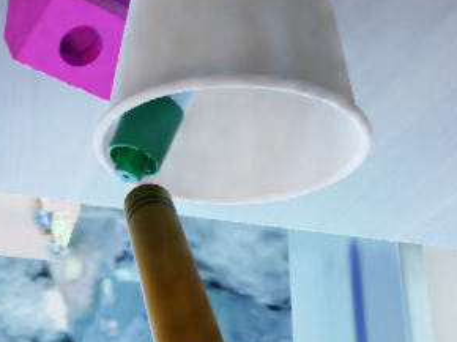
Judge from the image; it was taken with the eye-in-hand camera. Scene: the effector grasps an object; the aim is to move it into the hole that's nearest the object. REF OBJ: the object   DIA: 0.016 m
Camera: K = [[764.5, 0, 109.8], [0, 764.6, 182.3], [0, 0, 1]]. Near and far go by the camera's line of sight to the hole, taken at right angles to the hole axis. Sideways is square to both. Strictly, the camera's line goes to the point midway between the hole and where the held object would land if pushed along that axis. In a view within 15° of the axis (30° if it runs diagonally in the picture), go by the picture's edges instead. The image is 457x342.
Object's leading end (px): (147, 204)
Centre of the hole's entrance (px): (81, 46)
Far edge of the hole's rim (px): (90, 63)
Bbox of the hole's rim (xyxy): [59, 25, 103, 66]
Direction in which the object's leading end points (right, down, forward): [-0.09, -0.44, 0.90]
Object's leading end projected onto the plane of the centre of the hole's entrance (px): (65, 53)
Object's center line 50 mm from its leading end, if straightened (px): (209, 319)

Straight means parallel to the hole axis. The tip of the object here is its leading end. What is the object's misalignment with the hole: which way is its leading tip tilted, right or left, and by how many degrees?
Right, 5 degrees

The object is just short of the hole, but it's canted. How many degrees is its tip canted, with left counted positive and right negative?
-5°

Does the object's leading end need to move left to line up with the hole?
No

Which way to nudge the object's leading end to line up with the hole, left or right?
Right

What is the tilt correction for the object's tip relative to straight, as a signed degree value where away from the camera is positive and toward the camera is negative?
-17°
